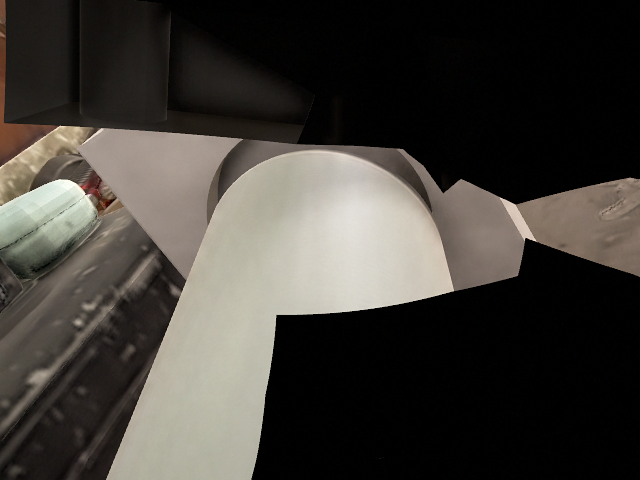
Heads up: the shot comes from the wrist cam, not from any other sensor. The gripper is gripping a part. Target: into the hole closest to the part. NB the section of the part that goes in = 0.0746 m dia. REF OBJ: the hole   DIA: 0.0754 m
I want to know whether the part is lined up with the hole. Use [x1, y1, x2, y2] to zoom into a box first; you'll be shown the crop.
[140, 90, 530, 480]
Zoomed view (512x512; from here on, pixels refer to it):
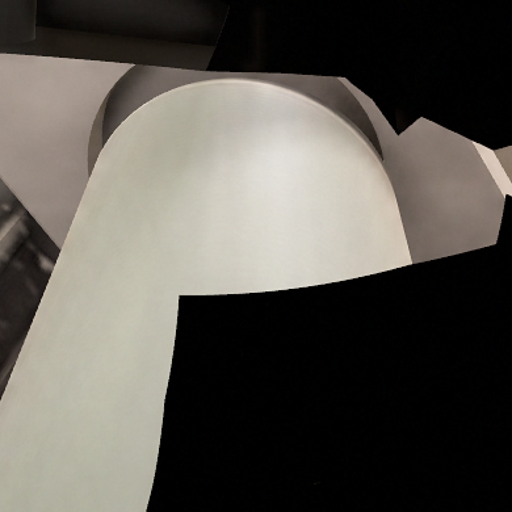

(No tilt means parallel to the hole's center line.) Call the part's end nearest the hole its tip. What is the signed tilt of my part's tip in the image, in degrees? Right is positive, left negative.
-4°

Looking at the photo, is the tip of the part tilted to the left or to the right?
To the left.

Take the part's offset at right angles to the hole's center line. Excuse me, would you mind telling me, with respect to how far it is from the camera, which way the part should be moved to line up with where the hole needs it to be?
Nearer the camera

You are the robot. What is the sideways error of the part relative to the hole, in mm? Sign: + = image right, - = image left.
+4.1 mm

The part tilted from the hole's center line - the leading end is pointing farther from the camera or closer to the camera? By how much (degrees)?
Farther, 1°

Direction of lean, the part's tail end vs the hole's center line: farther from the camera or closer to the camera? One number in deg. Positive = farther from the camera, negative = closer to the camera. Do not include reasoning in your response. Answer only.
-1
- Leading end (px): [240, 221]
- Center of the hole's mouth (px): [233, 180]
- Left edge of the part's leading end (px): [87, 190]
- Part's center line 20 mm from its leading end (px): [237, 268]
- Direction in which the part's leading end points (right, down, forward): [0.04, -0.48, 0.87]
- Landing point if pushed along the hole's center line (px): [246, 197]
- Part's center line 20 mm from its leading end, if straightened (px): [230, 267]
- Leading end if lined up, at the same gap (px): [227, 204]
